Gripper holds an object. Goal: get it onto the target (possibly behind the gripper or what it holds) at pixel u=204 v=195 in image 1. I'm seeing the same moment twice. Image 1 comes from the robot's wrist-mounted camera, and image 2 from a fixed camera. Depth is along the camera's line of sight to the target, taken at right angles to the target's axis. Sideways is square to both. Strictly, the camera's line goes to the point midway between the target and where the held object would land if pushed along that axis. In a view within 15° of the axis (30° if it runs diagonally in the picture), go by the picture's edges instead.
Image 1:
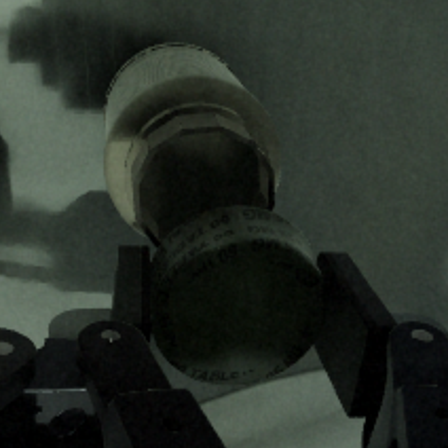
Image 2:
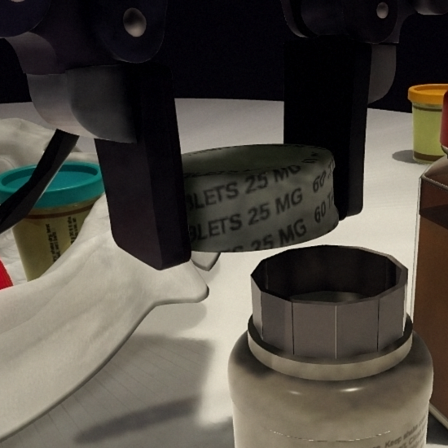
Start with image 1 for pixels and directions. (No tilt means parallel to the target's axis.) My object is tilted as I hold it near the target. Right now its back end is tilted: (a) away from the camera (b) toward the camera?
a

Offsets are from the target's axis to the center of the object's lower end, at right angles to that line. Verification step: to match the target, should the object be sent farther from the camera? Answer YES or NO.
NO

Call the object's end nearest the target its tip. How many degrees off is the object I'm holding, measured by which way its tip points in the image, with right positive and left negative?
3°

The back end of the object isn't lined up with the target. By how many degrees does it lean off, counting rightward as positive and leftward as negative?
-3°
